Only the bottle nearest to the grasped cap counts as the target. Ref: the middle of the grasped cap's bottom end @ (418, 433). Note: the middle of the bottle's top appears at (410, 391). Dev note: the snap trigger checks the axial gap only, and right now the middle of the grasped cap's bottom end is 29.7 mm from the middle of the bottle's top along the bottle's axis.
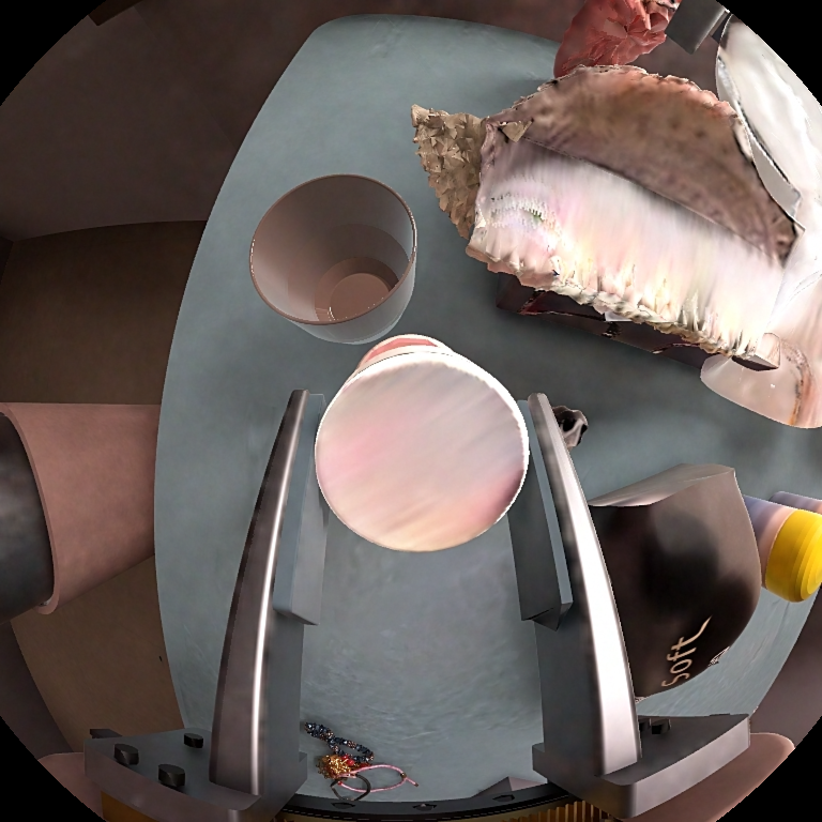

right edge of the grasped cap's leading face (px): (503, 431)
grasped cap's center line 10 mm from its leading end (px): (421, 449)
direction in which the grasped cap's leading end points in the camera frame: [-0.04, -0.27, 0.96]
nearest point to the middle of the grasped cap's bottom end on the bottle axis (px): (408, 385)
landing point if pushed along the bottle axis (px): (417, 426)

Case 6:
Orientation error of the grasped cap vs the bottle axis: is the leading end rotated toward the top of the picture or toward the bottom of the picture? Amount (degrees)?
up, 15.5°

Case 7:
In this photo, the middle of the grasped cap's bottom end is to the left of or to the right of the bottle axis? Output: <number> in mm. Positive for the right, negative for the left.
2.2

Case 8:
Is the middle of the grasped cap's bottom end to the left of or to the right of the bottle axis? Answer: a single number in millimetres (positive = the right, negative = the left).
2.2

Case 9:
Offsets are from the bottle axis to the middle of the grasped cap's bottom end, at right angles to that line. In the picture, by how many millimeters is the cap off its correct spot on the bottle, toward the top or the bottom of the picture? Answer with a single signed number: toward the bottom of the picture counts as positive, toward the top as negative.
+11.2 mm

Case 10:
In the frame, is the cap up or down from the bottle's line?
It's down from the line in the frame.
